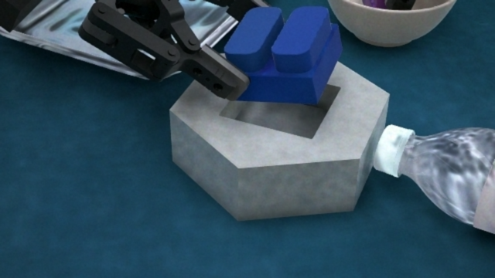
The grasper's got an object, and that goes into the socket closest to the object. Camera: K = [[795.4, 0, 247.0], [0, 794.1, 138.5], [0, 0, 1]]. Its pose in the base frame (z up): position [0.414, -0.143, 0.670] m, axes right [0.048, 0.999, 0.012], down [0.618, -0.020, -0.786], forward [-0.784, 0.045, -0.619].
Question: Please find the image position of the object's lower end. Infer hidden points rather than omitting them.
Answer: [286, 75]

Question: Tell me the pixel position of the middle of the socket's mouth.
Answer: [281, 101]

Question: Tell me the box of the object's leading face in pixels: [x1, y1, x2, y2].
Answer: [228, 48, 343, 106]

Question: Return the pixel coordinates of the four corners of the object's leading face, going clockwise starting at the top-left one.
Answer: [259, 48], [343, 50], [317, 106], [228, 101]

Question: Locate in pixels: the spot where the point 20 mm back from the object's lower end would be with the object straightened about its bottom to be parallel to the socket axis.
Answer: [288, 50]

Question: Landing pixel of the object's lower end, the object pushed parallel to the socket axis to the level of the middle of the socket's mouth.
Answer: [285, 96]

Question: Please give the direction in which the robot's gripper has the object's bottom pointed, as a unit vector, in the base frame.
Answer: [-0.01, 0.23, -0.97]

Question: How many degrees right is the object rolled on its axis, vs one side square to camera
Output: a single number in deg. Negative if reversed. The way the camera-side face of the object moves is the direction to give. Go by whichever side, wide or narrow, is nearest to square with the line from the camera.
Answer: -26

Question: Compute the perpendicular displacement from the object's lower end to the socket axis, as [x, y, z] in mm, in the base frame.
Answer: [5.4, -3.4, 0.0]

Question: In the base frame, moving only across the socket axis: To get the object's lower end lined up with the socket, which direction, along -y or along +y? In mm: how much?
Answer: 3 mm -y

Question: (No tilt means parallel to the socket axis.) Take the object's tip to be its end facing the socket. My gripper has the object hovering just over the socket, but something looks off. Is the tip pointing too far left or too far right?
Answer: Too far right.

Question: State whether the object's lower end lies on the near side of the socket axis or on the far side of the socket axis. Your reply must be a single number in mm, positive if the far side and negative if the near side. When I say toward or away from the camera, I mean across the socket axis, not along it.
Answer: 6

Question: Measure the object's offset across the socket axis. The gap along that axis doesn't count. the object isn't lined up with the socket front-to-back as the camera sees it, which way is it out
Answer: back, away from the camera

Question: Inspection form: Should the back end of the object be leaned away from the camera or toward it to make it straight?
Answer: The back end should be leaned 2° away from the camera.

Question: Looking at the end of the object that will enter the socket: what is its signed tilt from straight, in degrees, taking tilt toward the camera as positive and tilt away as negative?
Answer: -2°

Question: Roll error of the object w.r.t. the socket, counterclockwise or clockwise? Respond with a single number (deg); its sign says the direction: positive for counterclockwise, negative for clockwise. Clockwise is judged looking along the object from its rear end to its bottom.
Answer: 1
